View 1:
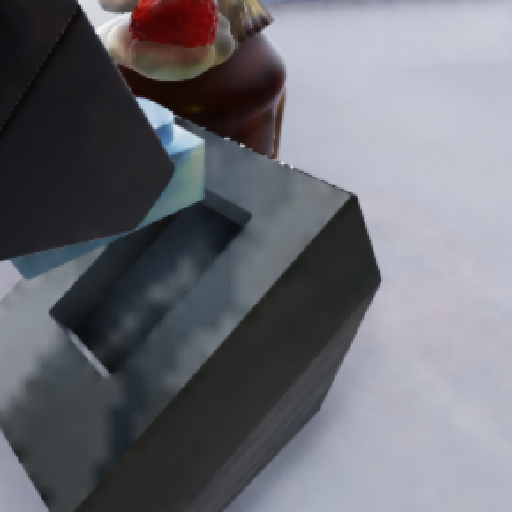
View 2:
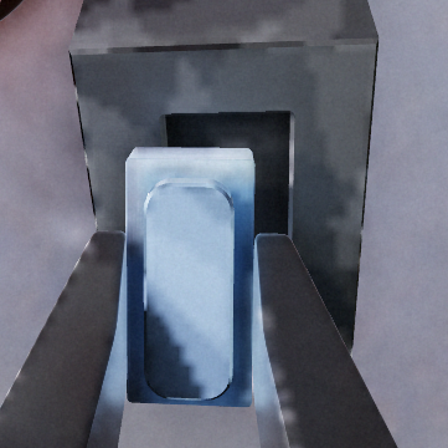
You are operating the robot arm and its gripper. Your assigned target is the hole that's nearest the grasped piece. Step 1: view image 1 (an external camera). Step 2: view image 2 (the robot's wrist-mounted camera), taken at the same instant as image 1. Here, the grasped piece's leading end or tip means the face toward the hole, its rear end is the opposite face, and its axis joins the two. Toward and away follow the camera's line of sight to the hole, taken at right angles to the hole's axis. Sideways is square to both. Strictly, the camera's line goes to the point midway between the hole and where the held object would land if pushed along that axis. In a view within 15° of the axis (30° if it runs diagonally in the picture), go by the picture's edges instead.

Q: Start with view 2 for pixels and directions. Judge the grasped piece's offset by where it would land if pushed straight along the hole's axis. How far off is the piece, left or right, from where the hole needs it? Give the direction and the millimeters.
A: 5 mm left

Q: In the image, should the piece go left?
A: No

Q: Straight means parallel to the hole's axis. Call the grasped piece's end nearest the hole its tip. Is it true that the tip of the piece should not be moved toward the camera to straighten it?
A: No

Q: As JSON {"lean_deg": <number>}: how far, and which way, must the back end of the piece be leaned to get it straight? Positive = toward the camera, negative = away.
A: {"lean_deg": -29}

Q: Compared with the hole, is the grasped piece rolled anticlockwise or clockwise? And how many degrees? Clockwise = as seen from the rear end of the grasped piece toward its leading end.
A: 2° clockwise

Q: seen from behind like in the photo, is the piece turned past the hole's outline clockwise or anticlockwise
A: clockwise

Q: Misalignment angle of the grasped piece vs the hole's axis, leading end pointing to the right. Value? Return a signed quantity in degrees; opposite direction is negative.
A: 0
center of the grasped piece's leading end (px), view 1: [94, 212]
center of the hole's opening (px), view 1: [144, 266]
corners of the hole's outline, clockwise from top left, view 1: [176, 171], [254, 215], [106, 380], [47, 312]
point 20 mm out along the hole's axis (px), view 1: [83, 199]
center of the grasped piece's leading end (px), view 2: [191, 263]
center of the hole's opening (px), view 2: [229, 208]
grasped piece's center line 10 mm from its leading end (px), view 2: [189, 284]
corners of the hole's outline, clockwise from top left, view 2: [158, 114], [294, 110], [290, 291], [174, 290]
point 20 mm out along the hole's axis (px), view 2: [229, 309]
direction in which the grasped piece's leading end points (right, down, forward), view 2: [0.11, -0.11, 0.99]
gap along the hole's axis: 12 mm
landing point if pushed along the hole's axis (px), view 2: [194, 206]
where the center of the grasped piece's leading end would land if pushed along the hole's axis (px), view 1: [128, 249]
